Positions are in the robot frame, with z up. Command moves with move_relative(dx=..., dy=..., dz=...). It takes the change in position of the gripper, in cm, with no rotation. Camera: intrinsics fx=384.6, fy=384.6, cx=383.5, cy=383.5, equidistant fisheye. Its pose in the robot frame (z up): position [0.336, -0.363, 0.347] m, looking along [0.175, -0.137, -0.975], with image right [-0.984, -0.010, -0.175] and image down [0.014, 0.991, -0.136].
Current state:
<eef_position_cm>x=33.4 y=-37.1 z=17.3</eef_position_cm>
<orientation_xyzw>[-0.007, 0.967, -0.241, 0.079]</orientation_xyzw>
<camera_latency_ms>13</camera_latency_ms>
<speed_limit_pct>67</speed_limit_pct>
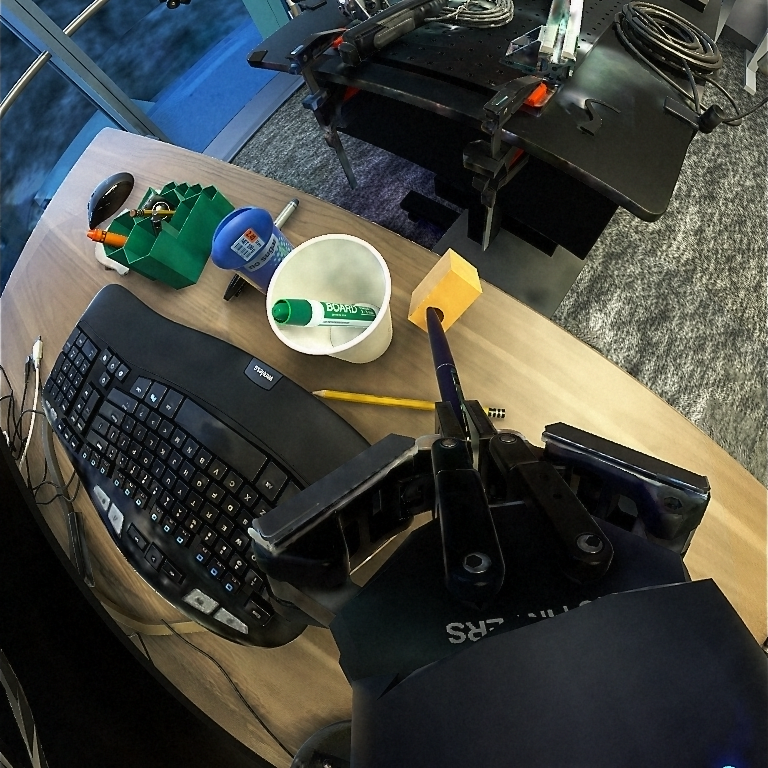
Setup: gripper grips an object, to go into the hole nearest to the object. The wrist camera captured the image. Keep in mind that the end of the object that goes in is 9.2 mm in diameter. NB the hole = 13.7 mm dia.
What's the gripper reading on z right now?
17.3 cm
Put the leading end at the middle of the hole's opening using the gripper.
move_relative(dx=-0.2, dy=0.1, dz=-1.1)
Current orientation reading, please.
[-0.007, 0.967, -0.241, 0.079]
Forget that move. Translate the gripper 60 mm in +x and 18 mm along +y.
move_relative(dx=6.0, dy=1.8, dz=0.0)
